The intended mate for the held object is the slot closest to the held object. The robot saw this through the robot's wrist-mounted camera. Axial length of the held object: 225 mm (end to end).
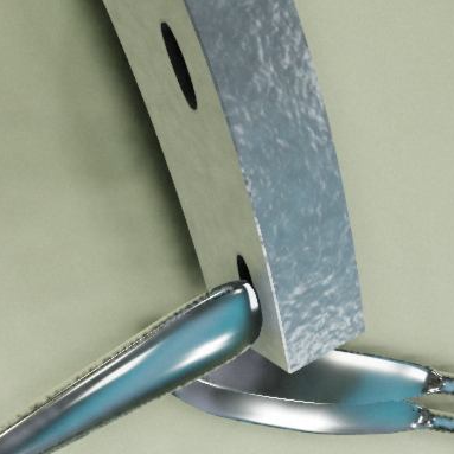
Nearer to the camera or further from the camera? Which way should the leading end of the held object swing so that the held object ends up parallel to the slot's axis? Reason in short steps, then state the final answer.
If it were straight, the held object would be seen about 64° from end-on
It's seen about 59° from end-on
Its tail end leans 64 - 59 = 5° nearer to the camera, so its leading end points further from the camera
Final answer: Nearer

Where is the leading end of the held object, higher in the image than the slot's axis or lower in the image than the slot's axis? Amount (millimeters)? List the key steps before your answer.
Leading end at (258, 305), slot at (248, 292)
Gap along the axis ≈ 0.1 mm
Pushed straight in, it lands at (259, 305)
Its miss has a component of 15.9 px toward the bottom of the picture
Scale that way ≈ 4.33 px/mm
Offset = 15.9 / 4.33 = 3.7 mm
Final answer: 3.7 mm lower

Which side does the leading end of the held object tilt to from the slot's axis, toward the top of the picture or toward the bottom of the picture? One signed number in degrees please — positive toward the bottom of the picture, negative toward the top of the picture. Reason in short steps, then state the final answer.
Leading end at (258, 305)
50 mm back along its center line: (74, 409)
If it were straight, that would be at (68, 403)
The difference has a component of 7.6 px toward the bottom of the picture
At about 4.75 px/mm, that's 7.6 / 4.75 = 1.6 mm
Its tail end leans asin(1.6 / 50) = 2° that way, so its leading end points toward the top of the picture
Final answer: -2

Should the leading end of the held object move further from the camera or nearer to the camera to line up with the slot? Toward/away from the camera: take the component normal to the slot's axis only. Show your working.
Leading end at (258, 305), slot at (248, 292)
Gap along the axis ≈ 0.1 mm
Pushed straight in, it lands at (259, 305)
Its miss has a component of 3.1 px nearer to the camera
Scale that way ≈ 1.82 px/mm
Offset = 3.1 / 1.82 = 1.7 mm
Final answer: Further
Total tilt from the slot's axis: 6 degrees
